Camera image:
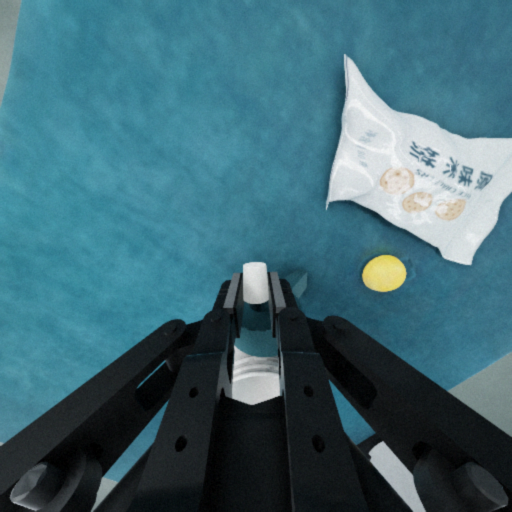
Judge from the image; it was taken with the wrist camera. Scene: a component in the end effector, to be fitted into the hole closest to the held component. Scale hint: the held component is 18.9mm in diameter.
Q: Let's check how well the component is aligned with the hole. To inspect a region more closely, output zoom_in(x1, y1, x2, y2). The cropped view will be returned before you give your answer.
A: zoom_in(160, 230, 300, 370)
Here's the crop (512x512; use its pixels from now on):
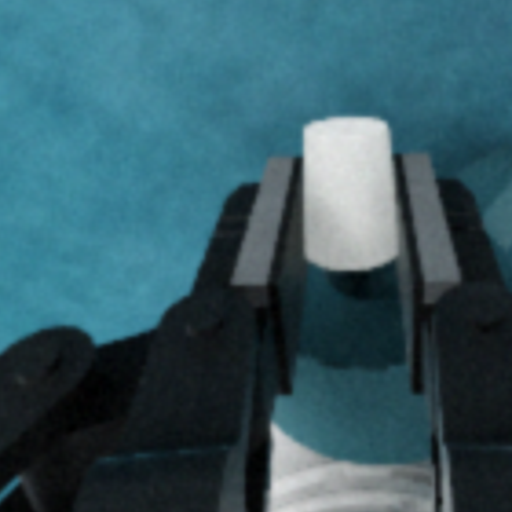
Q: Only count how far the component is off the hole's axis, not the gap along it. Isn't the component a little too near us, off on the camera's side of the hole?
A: Yes
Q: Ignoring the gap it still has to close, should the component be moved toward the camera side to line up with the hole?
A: No
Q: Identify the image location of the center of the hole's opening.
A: (377, 266)
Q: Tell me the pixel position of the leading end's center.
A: (351, 247)
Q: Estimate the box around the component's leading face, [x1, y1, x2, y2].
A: [303, 227, 400, 272]
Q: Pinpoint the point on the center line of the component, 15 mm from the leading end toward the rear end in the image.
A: (348, 174)
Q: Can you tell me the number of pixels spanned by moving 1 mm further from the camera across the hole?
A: 2.5
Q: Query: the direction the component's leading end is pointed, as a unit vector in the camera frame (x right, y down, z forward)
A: [0.05, 0.98, 0.19]
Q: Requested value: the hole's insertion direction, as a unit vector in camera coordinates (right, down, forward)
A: [0.05, 0.95, 0.30]
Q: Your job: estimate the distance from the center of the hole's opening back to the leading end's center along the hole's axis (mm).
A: 15.1
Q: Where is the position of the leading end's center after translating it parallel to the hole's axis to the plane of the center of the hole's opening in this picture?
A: (355, 312)
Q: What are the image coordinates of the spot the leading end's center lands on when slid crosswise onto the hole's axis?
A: (374, 207)
